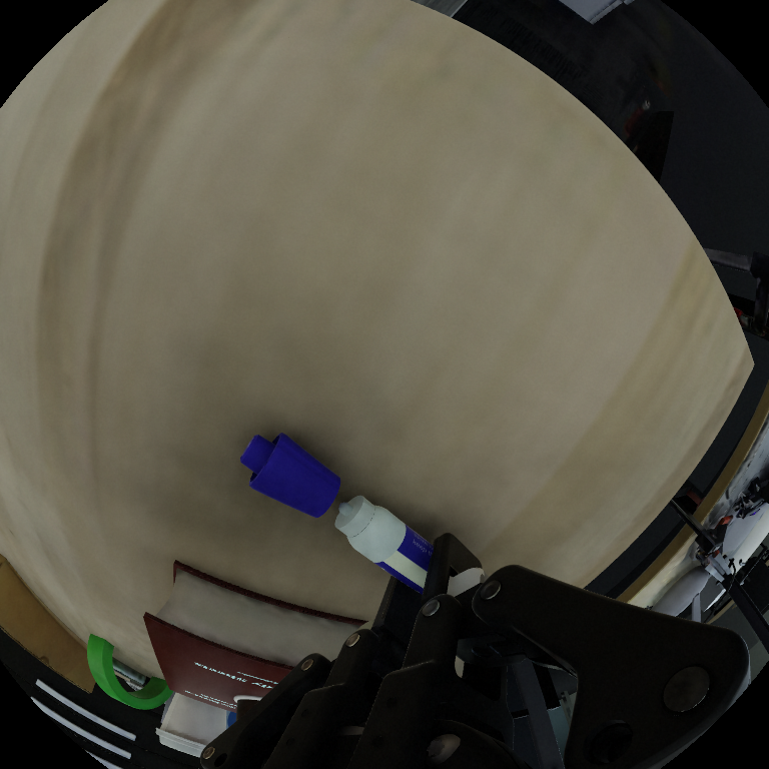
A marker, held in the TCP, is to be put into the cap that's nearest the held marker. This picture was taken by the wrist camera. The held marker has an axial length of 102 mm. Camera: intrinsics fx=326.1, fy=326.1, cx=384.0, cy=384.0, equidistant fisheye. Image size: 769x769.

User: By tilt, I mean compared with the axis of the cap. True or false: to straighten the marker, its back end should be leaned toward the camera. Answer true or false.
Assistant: false
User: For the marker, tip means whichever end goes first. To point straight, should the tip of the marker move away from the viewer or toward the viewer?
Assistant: toward
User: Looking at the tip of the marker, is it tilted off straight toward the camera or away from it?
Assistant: Away
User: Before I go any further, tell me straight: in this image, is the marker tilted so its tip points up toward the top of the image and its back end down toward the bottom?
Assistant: Yes
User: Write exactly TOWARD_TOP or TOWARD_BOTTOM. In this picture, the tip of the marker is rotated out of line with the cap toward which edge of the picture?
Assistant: TOWARD_TOP
